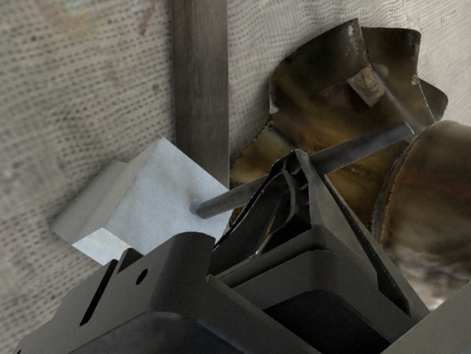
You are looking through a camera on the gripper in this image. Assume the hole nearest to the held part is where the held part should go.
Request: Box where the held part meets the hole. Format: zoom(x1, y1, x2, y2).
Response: zoom(160, 160, 260, 260)
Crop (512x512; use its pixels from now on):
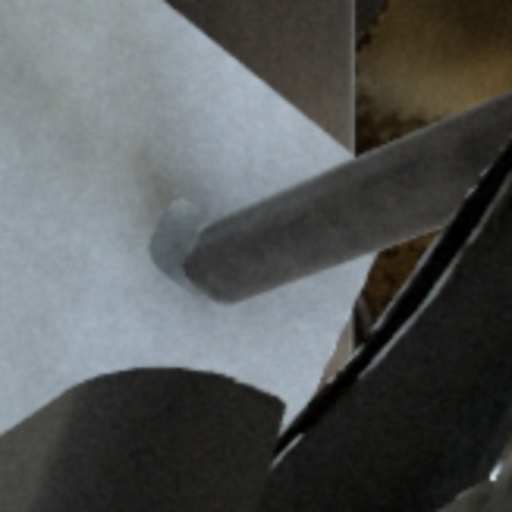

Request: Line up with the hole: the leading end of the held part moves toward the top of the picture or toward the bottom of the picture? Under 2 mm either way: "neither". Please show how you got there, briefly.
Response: Leading end at [214, 266], hole at [191, 247]
Gap along the axis ≈ 2.7 mm
Pushed straight in, it lands at [199, 272]
Its miss has a component of 26.3 px toward the bottom of the picture
Scale that way ≈ 10.26 px/mm
Offset = 26.3 / 10.26 = 2.6 mm
So: Up

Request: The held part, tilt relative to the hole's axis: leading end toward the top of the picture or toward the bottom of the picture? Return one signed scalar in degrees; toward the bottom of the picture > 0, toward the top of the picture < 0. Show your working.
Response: Leading end at [214, 266]
30 mm back along its center line: [403, 189]
If it were straight, that would be at [400, 186]
The difference has a component of 4.1 px toward the bottom of the picture
At about 11.66 px/mm, that's 4.1 / 11.66 = 0.4 mm
Its tail end leans asin(0.4 / 30) = 1° that way, so its leading end points toward the top of the picture
So: -1

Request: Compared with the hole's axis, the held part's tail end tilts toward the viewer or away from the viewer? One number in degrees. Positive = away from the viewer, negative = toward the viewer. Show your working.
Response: If it were straight, the held part would be seen about 35° from end-on
It's seen about 35° from end-on
Its tail end leans 35 - 35 = 0°
So: 0
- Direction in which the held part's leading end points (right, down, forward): [-0.60, 0.28, 0.75]
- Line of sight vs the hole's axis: 35°
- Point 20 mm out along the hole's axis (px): [307, 195]
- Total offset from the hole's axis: 2.6 mm
